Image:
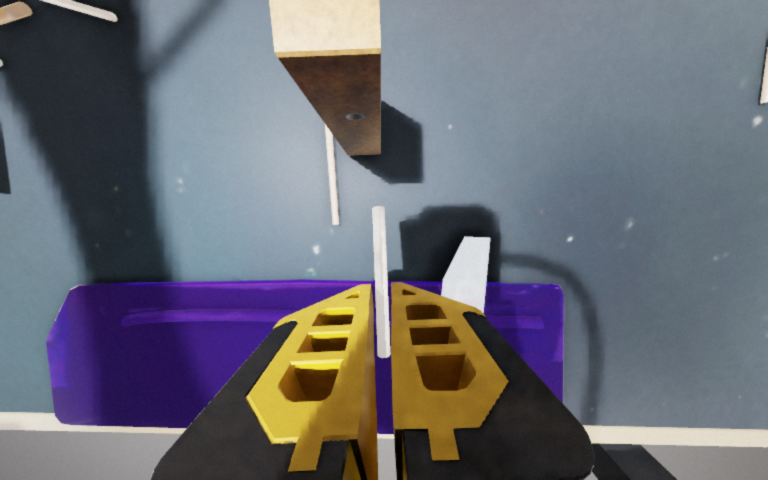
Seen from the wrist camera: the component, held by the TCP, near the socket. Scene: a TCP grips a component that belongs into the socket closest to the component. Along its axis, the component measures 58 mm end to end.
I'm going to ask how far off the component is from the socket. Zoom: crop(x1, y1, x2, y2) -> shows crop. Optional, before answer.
crop(240, 80, 480, 320)
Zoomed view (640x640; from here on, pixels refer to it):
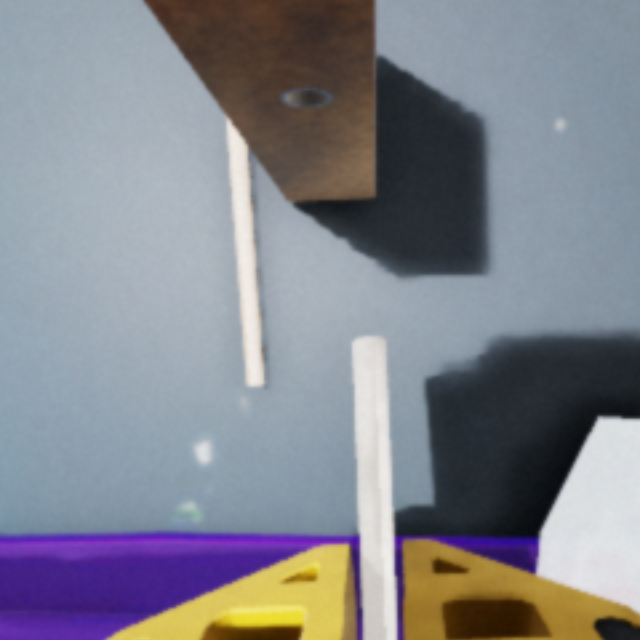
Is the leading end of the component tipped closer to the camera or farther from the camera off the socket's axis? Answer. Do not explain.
Farther
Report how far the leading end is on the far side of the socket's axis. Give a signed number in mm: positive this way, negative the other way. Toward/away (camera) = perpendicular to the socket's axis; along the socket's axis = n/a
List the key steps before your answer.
Leading end at x=369, y=339, socket at x=306, y=98
Gap along the axis ≈ 31.3 mm
Pushed straight in, it lands at x=359, y=117
Its miss has a component of 20.3 px farther from the camera
Scale that way ≈ 2.49 px/mm
Offset = 20.3 / 2.49 = 8.2 mm
So: 8.2
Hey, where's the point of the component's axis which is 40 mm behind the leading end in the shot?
x=379, y=610
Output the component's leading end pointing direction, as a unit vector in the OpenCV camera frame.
[-0.04, -1.00, 0.07]
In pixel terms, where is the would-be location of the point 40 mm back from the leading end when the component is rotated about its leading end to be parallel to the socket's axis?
x=380, y=591
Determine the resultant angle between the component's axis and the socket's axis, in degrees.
13°
